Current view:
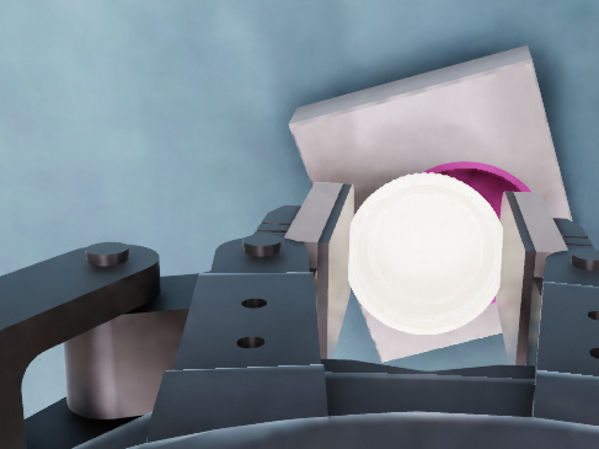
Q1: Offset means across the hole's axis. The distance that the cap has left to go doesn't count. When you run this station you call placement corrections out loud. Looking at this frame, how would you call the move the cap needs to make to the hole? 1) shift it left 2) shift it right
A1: 2

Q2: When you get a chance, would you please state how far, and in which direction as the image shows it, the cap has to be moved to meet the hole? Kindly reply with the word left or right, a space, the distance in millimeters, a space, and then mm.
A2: right 8 mm

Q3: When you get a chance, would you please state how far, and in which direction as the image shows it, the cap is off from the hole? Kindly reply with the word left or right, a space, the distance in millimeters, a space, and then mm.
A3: left 8 mm

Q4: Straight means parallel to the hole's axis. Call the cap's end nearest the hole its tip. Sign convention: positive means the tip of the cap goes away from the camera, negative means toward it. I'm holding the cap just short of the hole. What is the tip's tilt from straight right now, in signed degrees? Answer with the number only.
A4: 19

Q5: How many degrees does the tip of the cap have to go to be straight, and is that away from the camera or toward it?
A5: 19°, toward the camera

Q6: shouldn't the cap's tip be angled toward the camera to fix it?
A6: yes

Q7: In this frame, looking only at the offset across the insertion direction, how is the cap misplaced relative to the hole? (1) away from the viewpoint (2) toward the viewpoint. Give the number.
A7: 2

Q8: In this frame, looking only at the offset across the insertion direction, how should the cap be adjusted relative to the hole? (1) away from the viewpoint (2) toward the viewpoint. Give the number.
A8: 1

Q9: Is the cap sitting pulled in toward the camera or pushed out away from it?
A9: Pulled in toward the camera, 2 mm.
